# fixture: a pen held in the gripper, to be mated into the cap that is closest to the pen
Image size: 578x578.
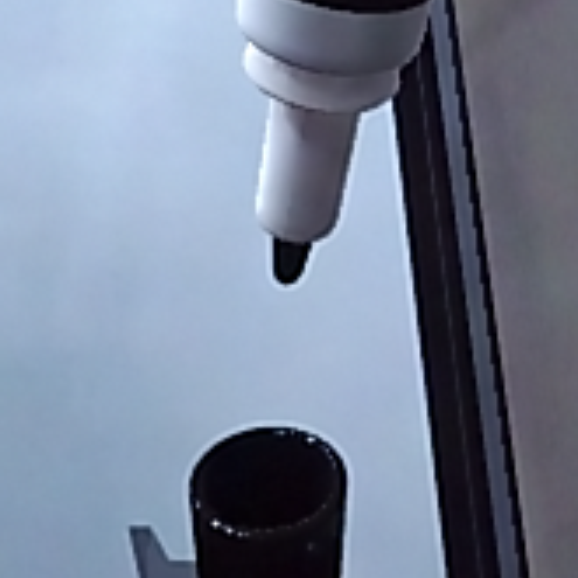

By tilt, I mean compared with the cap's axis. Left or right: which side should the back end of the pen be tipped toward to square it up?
Left
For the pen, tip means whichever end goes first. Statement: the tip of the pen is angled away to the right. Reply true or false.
false
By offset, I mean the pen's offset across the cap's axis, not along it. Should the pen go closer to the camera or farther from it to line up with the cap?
Closer
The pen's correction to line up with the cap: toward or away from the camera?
Toward
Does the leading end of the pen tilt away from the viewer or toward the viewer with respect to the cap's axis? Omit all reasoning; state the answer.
away
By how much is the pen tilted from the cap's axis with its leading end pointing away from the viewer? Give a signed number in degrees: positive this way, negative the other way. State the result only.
8
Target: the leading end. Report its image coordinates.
[285, 282]
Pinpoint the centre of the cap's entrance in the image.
[269, 477]
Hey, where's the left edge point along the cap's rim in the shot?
[202, 480]
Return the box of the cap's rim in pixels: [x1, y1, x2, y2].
[203, 433, 333, 526]
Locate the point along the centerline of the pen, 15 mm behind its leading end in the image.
[308, 149]
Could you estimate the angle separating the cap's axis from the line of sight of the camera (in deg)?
47
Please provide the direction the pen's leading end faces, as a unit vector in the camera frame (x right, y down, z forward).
[-0.19, 0.83, 0.53]
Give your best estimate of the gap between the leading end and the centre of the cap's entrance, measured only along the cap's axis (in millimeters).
15
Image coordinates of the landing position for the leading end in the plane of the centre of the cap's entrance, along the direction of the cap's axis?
[285, 408]
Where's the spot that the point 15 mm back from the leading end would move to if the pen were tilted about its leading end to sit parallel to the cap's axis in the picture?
[285, 135]
